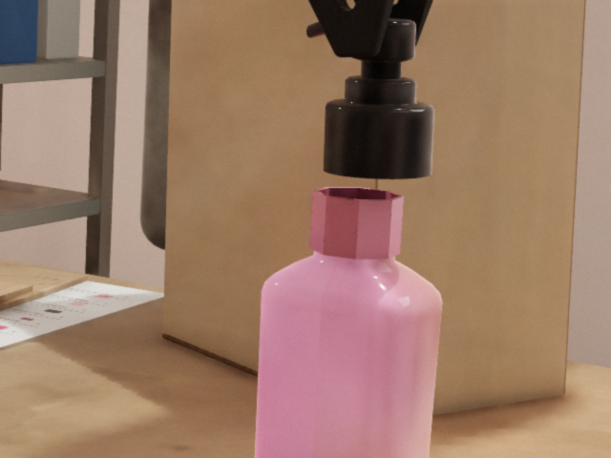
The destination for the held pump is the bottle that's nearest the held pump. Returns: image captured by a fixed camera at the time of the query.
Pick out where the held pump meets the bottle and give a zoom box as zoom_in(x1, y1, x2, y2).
zoom_in(240, 10, 500, 270)
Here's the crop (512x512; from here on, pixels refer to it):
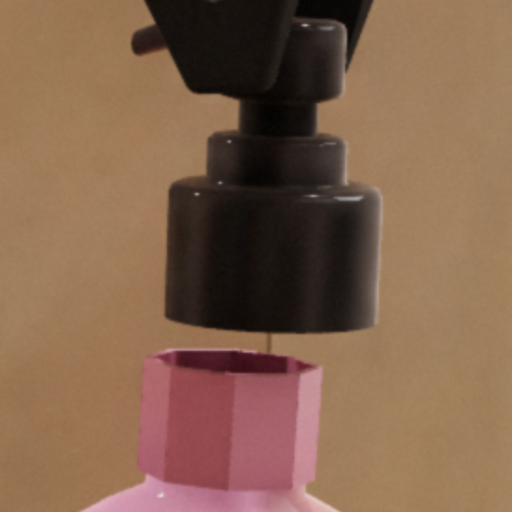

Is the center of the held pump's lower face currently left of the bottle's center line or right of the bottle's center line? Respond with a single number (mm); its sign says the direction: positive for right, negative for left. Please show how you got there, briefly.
Bottom at [270, 318], bottle at [233, 361]
Gap along the axis ≈ 8.0 mm
Pushed straight on, it lands at [267, 366]
Its miss has a component of 34.4 px right
Scale that way ≈ 6.02 px/mm
Offset = 34.4 / 6.02 = 5.7 mm
Answer: +5.7

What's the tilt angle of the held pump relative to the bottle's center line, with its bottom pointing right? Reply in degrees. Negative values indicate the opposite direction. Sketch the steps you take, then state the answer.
Bottom at [270, 318]
30 mm back along its center line: [277, 137]
If it were straight, that would be at [282, 137]
The difference has a component of 4.8 px left
At about 6.1 px/mm, that's 4.8 / 6.1 = 0.8 mm
Its top leans asin(0.8 / 30) = 2° that way, so its bottom points right
Answer: +2

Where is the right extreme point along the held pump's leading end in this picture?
[377, 322]

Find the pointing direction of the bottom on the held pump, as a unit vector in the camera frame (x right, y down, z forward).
[-0.03, 0.99, 0.17]

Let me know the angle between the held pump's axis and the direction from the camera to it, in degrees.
82

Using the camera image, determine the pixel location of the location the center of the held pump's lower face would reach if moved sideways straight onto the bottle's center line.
[236, 314]
